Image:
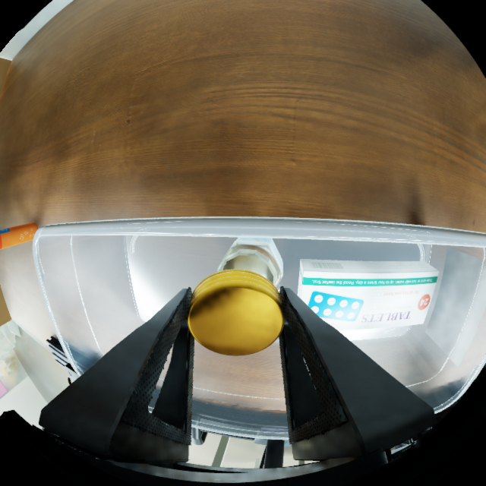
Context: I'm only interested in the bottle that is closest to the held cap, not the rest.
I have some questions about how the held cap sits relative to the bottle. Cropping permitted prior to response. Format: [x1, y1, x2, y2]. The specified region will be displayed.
[150, 210, 290, 350]
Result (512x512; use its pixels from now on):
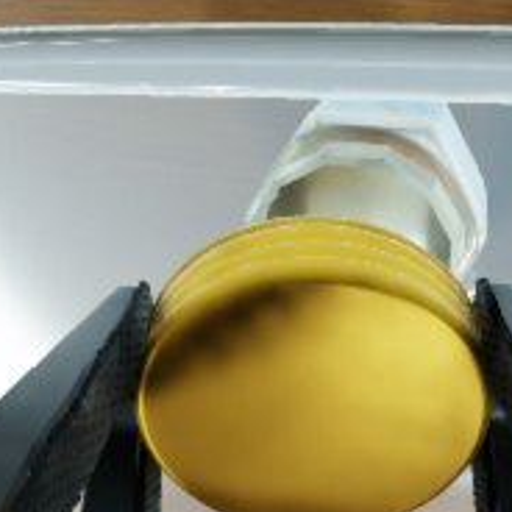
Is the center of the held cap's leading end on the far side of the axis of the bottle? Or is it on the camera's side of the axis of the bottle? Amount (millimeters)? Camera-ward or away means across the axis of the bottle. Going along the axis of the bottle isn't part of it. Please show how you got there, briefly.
Leading end at x=313, y=362, bottle at x=351, y=260
Gap along the axis ≈ 32.8 mm
Pushed straight on, it lands at x=353, y=259
Its miss has a component of 1.7 px towards the camera
Scale that way ≈ 5.68 px/mm
Offset = 1.7 / 5.68 = 0.3 mm
Answer: Camera's side, 0.3 mm
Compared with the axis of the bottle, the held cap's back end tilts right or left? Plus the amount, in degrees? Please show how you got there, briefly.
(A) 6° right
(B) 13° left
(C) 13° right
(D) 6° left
Leading end at x=313, y=362
10 mm back along its center line: x=313, y=416
If it were straight, that would be at x=296, y=406
The difference has a component of 20.1 px right
At about 9.04 px/mm, that's 20.1 / 9.04 = 2.2 mm
Its back end leans asin(2.2 / 10) = 13° that way, so its leading end points left
Answer: C
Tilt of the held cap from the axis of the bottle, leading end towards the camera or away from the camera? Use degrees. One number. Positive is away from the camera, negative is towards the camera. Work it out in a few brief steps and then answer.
Leading end at x=313, y=362
10 mm back along its center line: x=313, y=416
If it were straight, that would be at x=296, y=406
The difference has a component of 4.8 px away from the camera
At about 7.16 px/mm, that's 4.8 / 7.16 = 0.7 mm
Its back end leans asin(0.7 / 10) = 4° that way, so its leading end points towards the camera
Answer: -4
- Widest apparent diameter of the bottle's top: 217 px
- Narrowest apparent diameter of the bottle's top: 196 px
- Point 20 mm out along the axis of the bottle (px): x=329, y=316
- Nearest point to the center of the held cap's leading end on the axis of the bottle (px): x=310, y=363
